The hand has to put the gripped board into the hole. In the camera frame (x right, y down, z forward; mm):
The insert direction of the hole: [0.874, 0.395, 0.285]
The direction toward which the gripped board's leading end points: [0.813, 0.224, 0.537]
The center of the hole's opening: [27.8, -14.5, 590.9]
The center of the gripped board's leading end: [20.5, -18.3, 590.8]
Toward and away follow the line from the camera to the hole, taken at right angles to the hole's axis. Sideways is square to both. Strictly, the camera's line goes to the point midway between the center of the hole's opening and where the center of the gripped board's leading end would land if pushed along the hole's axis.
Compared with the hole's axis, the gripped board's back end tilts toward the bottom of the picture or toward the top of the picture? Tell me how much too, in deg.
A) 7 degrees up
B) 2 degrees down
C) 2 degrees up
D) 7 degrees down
D
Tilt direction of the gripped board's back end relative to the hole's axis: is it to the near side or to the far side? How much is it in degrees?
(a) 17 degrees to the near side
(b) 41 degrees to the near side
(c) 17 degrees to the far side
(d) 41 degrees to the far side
a
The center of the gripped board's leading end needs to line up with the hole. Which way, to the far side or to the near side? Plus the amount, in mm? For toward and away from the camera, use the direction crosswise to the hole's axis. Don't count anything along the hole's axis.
near side, 2 mm
